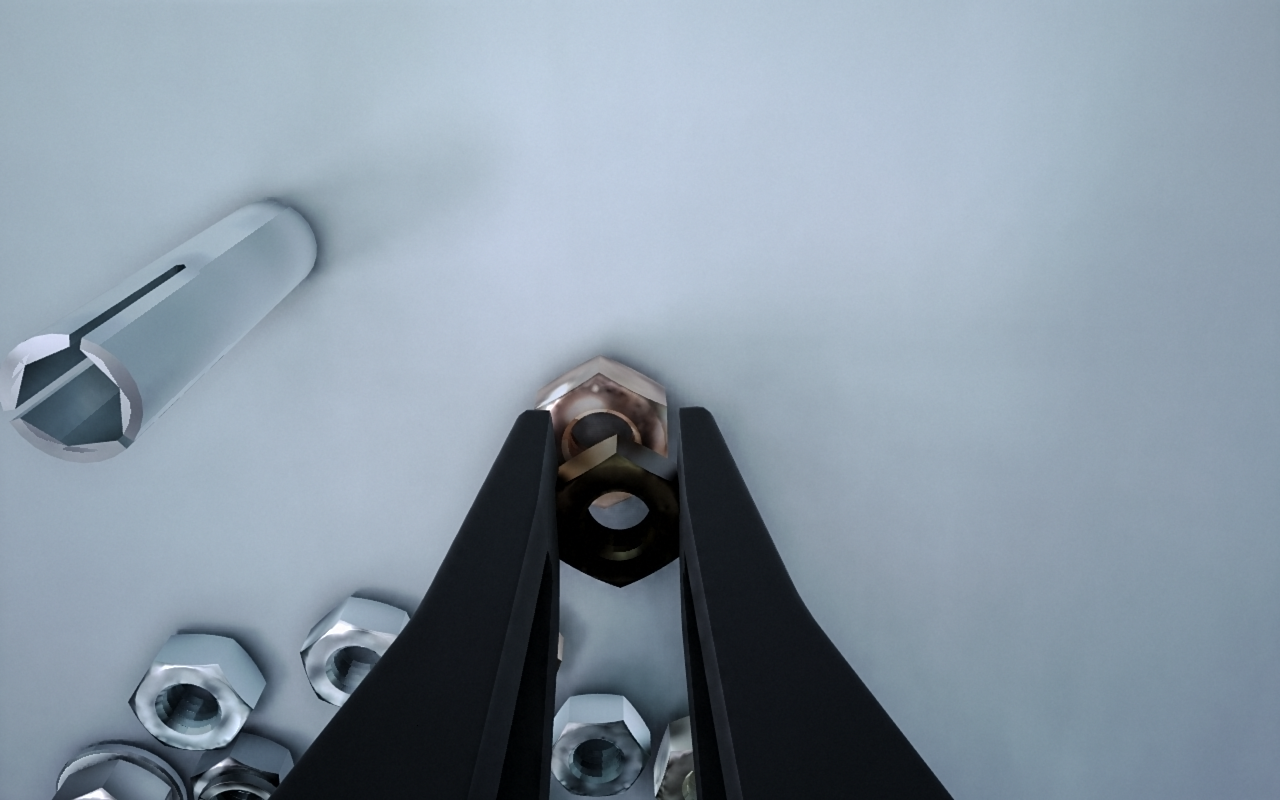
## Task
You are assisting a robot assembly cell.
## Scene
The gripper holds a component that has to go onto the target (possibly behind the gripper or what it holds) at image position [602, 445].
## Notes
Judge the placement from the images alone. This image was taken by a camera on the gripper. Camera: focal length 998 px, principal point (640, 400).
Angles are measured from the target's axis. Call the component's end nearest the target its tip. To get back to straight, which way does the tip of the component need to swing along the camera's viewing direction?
Toward the camera
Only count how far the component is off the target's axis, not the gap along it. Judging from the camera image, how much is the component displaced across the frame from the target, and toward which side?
2 mm toward the right
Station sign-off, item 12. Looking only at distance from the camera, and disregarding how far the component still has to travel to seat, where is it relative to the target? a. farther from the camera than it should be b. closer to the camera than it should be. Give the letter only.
a
